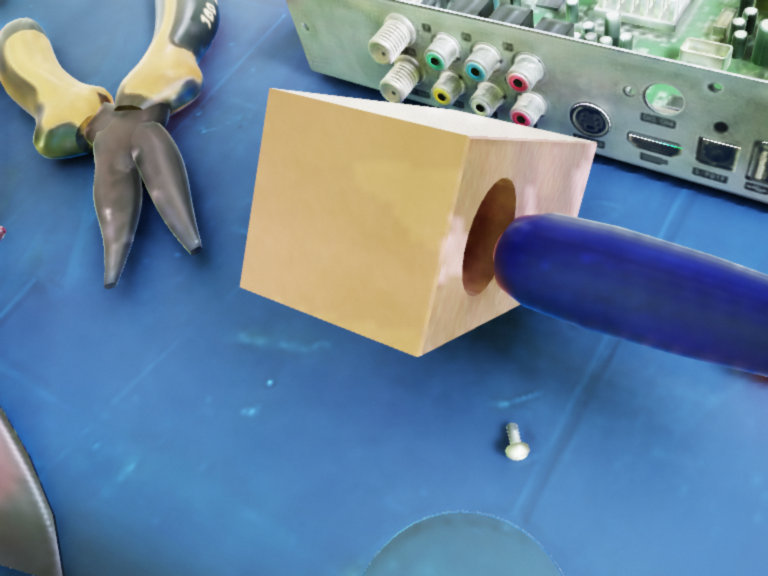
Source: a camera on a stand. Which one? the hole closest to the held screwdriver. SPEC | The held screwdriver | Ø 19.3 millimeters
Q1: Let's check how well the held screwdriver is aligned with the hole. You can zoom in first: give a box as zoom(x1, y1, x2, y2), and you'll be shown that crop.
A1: zoom(358, 70, 768, 480)
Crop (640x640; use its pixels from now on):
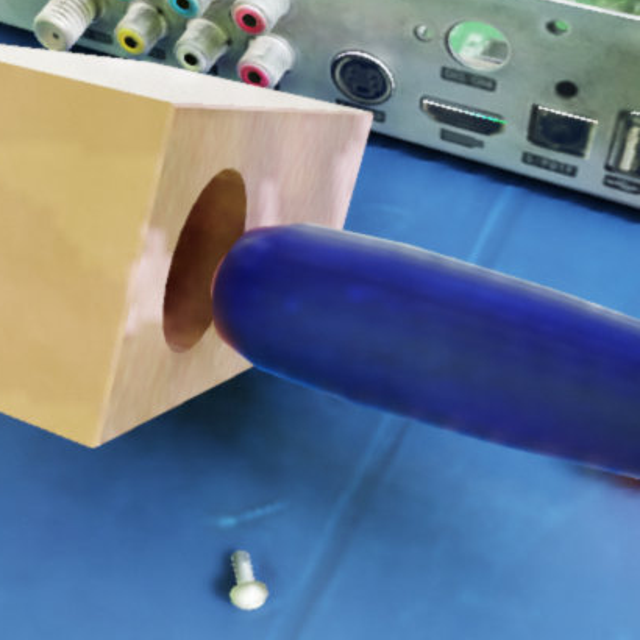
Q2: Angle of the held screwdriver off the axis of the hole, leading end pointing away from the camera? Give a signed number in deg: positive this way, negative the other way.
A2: 9
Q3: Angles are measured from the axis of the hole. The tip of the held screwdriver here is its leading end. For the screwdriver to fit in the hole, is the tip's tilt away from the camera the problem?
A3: Yes
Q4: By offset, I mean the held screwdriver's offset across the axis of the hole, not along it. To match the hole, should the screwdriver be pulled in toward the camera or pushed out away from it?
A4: Pulled in
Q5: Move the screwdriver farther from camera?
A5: No
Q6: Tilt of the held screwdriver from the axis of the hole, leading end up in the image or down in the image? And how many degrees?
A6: down, 1°
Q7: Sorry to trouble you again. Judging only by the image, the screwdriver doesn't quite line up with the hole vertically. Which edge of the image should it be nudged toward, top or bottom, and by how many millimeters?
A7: Top, 1.4 mm
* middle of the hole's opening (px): [206, 262]
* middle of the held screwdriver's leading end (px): [226, 280]
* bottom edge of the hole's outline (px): [177, 353]
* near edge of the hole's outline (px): [173, 251]
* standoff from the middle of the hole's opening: 2.4 mm
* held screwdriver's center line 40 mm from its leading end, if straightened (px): [556, 381]
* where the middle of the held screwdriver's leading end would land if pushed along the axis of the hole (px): [209, 274]
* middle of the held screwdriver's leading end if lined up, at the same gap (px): [224, 267]
